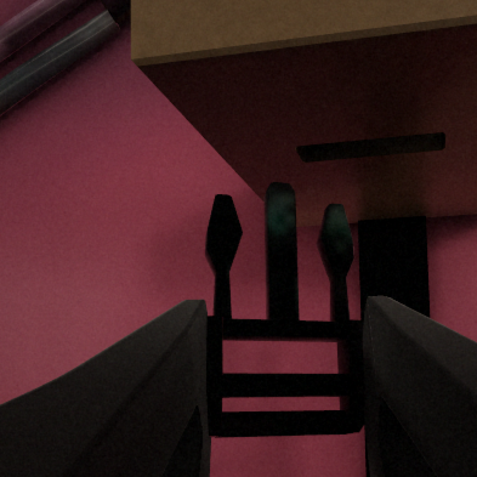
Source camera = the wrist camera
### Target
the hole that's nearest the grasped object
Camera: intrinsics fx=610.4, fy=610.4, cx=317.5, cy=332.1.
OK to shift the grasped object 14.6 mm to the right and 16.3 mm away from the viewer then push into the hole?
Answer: No. Tilt the grasped object's rear end 7° away from the viewer, pivoting on its leading end. Turn it 26° anticlockwise, as seen from its rear end. Then make that move, and guide it straight in.
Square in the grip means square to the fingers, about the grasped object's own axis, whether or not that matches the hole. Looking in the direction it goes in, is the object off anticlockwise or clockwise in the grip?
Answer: clockwise
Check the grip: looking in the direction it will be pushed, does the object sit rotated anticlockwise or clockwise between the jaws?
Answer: It sits rotated clockwise between the jaws.
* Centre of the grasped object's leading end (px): [279, 186]
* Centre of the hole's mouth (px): [370, 148]
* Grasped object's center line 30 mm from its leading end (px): [284, 392]
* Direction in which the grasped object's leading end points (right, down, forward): [-0.04, -0.98, 0.20]
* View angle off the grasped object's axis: 65°
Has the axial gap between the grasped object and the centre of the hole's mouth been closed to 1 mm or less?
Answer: No
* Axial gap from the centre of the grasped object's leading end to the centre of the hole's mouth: 11.7 mm
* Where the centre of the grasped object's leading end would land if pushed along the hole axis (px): [277, 108]
